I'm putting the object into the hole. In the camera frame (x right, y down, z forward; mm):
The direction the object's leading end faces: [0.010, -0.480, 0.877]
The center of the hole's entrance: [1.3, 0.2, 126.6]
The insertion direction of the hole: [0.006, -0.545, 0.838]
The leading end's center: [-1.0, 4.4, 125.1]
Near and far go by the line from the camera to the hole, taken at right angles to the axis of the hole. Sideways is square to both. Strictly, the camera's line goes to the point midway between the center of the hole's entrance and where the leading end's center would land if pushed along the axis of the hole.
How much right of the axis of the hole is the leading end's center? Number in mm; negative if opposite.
-2.2
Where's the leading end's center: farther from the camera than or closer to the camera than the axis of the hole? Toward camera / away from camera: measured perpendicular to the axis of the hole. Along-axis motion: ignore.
Farther
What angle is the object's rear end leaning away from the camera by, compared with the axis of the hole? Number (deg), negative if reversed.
-4.4
